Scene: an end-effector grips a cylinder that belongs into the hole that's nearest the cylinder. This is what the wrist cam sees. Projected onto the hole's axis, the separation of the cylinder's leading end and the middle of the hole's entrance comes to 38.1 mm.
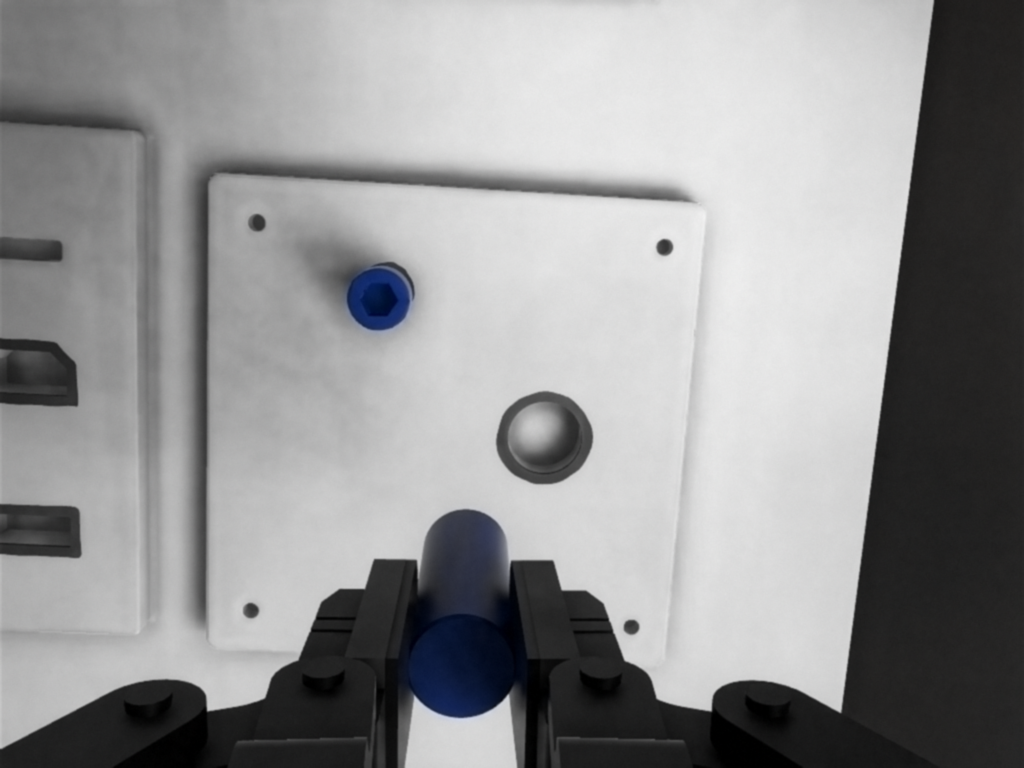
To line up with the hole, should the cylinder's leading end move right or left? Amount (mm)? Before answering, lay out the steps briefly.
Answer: Leading end at [465, 548], hole at [544, 438]
Gap along the axis ≈ 38.1 mm
Pushed straight in, it lands at [468, 491]
Its miss has a component of 81.1 px left
Scale that way ≈ 4.33 px/mm
Offset = 81.1 / 4.33 = 18.7 mm
=> Right, 18.7 mm

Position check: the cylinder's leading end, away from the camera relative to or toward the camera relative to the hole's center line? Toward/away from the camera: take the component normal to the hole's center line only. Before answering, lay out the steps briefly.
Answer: Leading end at [465, 548], hole at [544, 438]
Gap along the axis ≈ 38.1 mm
Pushed straight in, it lands at [468, 491]
Its miss has a component of 46.1 px away from the camera
Scale that way ≈ 4.19 px/mm
Offset = 46.1 / 4.19 = 11.0 mm
=> Away
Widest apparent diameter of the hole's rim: 75 px
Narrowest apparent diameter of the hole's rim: 72 px
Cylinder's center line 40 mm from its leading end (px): [462, 640]
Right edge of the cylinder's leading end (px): [507, 544]
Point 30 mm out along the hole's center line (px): [554, 473]
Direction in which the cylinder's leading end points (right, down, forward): [-0.03, -0.19, 0.98]
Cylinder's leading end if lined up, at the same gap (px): [557, 485]
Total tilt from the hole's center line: 0°
